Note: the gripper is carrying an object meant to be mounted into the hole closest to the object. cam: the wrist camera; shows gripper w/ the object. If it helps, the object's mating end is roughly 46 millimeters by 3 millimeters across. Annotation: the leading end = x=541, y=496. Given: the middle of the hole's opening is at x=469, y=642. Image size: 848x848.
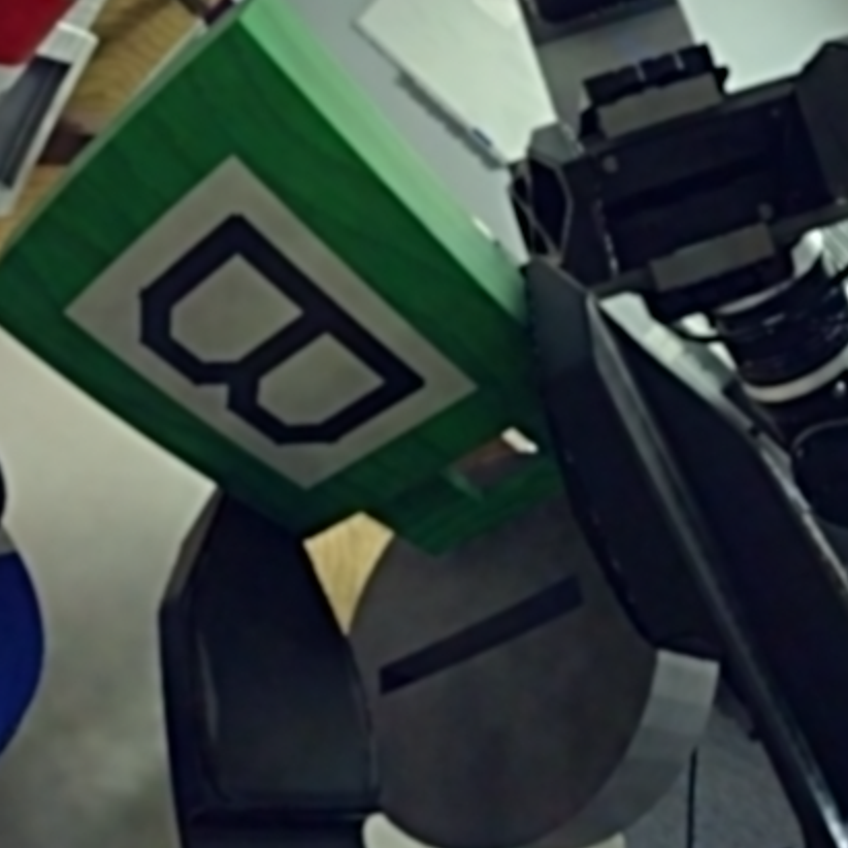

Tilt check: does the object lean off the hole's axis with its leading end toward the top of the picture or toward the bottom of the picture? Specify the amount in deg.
Down, 4 deg
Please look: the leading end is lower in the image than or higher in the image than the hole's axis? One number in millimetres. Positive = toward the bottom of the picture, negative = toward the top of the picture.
-28
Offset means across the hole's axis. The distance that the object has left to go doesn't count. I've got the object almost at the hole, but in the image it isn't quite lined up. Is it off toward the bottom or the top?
top
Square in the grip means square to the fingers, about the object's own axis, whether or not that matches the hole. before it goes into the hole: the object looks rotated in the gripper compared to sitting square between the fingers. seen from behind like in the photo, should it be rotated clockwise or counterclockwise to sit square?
counterclockwise
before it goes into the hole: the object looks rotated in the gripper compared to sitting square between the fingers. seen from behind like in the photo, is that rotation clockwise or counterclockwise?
clockwise
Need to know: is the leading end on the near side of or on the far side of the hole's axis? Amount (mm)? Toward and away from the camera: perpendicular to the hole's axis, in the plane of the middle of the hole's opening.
Near side, 7 mm
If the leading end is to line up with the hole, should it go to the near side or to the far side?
Far side
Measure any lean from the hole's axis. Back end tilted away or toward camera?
toward
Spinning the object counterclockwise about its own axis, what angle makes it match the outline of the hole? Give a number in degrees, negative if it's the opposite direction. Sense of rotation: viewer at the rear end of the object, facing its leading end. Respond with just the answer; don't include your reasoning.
-2
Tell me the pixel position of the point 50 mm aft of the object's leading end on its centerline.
x=326, y=323
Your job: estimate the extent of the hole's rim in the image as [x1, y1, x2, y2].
[378, 572, 584, 696]
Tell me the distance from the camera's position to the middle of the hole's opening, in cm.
13.4 cm
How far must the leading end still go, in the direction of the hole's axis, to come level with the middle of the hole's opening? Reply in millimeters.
6 mm
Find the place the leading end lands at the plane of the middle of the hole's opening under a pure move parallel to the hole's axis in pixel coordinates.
x=562, y=508
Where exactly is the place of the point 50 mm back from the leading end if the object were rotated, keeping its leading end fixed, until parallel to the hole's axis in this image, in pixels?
x=295, y=345
